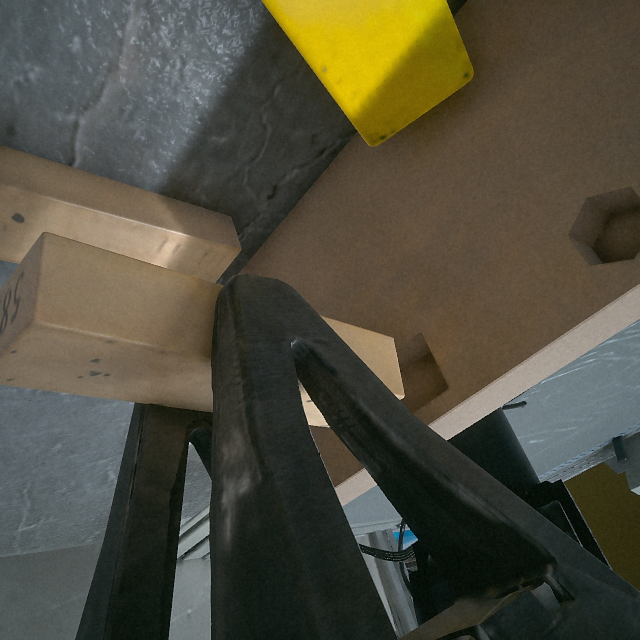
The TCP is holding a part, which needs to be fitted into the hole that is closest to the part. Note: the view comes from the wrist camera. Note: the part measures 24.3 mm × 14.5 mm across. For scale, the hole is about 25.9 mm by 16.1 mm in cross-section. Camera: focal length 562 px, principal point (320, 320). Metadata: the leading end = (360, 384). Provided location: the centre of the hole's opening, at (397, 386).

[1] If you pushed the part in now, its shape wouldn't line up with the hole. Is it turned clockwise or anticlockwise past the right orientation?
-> It's turned clockwise past it.
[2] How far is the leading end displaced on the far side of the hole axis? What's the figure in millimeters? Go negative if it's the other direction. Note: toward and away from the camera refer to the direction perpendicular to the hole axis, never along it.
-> -0.3
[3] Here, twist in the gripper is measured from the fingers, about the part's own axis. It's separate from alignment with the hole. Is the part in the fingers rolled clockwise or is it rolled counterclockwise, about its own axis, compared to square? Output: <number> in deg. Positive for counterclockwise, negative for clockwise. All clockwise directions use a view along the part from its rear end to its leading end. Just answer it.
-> -10
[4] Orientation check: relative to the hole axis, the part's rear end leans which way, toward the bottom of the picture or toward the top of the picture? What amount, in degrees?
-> Up, 5°
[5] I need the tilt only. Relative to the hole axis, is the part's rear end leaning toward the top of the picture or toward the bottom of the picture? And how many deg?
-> Up, 5°
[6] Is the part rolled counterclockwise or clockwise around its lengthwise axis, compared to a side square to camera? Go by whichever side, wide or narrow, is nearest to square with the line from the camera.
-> Counterclockwise
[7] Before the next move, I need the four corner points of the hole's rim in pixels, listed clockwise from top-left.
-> (353, 385), (421, 330), (449, 388), (375, 440)
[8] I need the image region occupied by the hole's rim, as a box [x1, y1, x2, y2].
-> [353, 330, 449, 440]
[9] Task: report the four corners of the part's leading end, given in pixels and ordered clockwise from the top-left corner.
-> (321, 372), (394, 336), (406, 397), (328, 428)
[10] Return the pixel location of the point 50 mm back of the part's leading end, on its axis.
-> (164, 342)
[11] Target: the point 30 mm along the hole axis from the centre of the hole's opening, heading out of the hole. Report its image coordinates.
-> (307, 378)
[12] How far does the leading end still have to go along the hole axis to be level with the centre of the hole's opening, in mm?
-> 13.7 mm
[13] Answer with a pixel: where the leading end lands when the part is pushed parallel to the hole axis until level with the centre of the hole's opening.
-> (398, 387)
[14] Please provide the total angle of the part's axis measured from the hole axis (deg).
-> 5°
